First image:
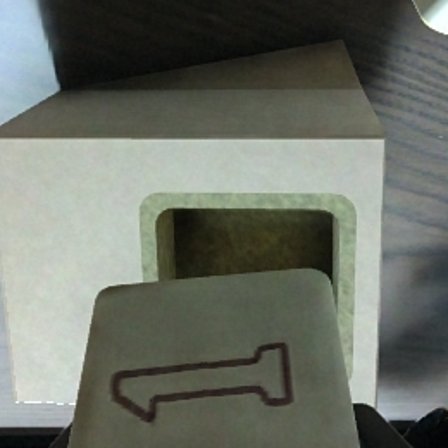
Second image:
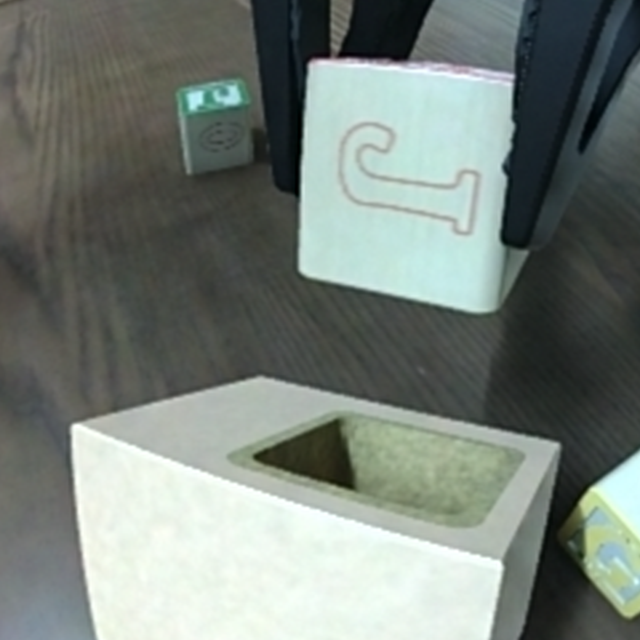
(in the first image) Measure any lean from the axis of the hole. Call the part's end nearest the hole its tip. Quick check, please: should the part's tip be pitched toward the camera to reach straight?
No
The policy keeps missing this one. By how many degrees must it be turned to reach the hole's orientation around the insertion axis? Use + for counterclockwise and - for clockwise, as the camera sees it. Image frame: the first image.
-5°
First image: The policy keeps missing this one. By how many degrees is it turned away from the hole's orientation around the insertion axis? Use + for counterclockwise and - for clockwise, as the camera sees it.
5°
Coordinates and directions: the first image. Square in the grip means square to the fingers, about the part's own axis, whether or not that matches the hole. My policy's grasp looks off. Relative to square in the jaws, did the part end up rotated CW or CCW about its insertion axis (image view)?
CCW
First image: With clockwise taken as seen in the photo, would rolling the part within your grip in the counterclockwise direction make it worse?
Yes
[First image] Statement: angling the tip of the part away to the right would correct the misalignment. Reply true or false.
true
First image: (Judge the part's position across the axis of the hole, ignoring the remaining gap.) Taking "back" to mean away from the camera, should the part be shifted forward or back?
back
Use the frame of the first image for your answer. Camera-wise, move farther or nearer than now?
Farther
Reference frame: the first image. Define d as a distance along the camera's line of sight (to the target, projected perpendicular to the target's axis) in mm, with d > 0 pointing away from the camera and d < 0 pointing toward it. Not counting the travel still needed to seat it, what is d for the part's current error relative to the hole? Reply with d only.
-6.4
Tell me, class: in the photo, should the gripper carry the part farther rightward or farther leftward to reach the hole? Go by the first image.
It should carry it farther rightward.
